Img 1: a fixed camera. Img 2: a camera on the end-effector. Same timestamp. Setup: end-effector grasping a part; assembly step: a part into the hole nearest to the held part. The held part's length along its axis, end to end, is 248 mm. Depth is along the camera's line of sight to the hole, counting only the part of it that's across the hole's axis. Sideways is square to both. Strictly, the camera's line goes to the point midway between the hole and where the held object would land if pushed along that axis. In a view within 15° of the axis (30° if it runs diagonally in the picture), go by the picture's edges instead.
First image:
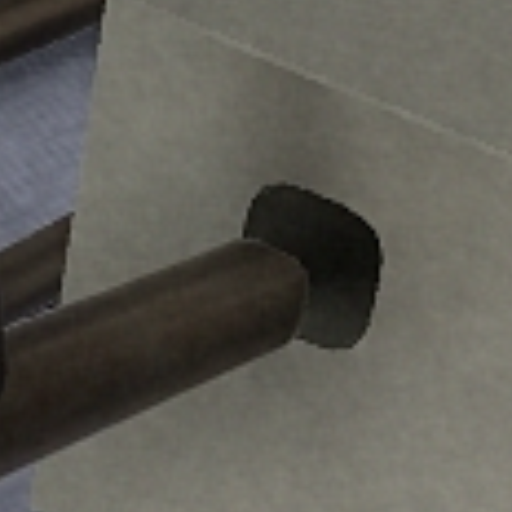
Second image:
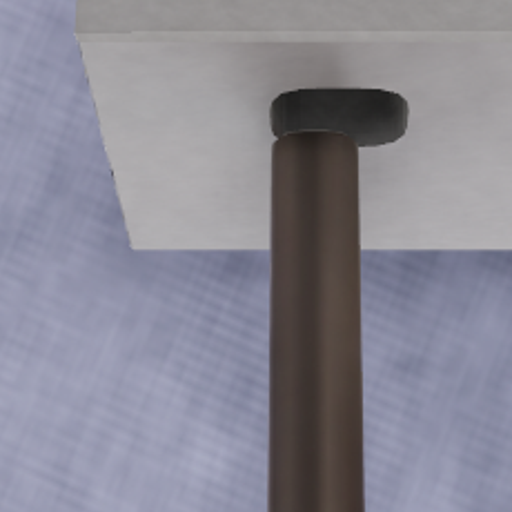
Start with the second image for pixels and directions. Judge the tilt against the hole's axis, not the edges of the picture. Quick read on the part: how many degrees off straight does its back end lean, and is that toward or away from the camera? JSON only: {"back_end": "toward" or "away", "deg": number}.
{"back_end": "toward", "deg": 4}
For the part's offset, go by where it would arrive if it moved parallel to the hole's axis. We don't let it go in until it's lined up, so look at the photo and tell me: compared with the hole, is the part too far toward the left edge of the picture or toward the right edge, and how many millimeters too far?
Toward the left edge, 1.8 mm
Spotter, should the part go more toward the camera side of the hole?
Yes
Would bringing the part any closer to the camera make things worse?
No
